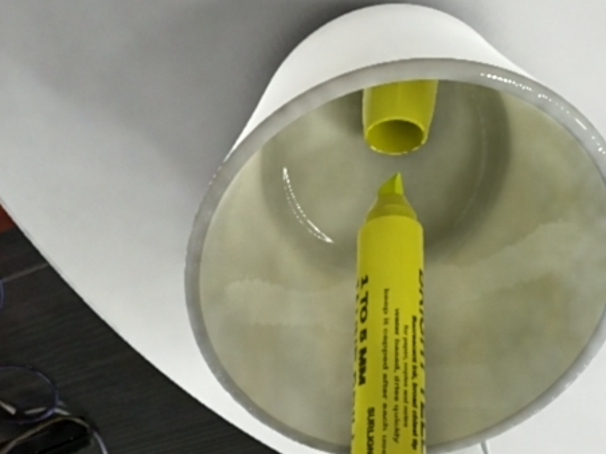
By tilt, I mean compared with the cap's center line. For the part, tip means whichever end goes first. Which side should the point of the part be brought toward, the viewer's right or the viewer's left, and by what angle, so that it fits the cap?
The viewer's right, 4°
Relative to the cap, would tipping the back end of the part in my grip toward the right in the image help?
No
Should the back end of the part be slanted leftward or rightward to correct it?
It should be slanted leftward.
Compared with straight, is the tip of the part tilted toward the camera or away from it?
The tip is tilted 5° away from the camera.
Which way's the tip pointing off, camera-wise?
Away from the camera.
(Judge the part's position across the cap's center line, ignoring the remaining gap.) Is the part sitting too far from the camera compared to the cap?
No
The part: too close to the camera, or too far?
Too close
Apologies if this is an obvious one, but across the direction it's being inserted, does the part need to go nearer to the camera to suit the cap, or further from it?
further
